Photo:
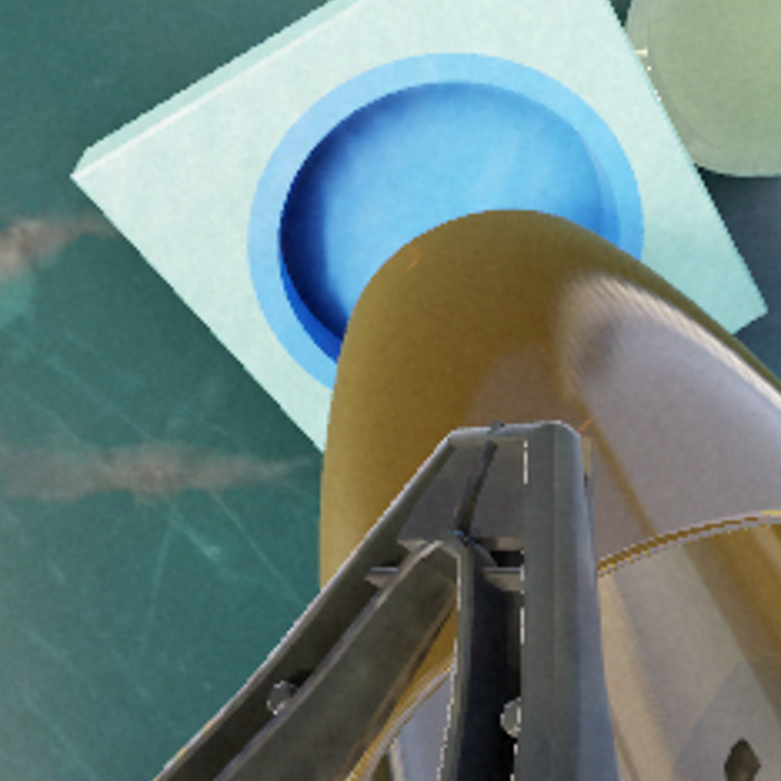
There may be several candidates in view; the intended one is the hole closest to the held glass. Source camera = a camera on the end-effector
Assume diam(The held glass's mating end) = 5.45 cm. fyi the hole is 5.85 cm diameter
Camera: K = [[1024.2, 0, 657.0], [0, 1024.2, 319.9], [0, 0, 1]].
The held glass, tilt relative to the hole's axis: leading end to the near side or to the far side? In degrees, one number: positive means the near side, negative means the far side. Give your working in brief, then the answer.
If it were straight, the held glass would be seen about 27° from end-on
It's seen about 40° from end-on
Its back end leans 40 - 27 = 13° to the far side, so its leading end points to the near side
=> 13
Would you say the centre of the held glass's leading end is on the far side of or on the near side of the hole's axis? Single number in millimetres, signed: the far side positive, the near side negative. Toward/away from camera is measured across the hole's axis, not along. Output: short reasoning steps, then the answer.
Leading end at (490, 326), hole at (457, 250)
Gap along the axis ≈ 10.1 mm
Pushed straight in, it lands at (480, 302)
Its miss has a component of 56.6 px to the far side
Scale that way ≈ 5.2 px/mm
Offset = 56.6 / 5.2 = 10.9 mm
=> 10.9
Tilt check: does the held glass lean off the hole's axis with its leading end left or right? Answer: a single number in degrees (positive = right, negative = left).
-1
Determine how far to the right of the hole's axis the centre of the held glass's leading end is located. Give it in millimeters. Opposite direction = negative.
0.3
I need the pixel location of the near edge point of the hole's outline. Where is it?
(393, 91)
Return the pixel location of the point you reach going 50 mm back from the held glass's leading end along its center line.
(586, 546)
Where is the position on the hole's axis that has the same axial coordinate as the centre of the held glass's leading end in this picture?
(466, 272)
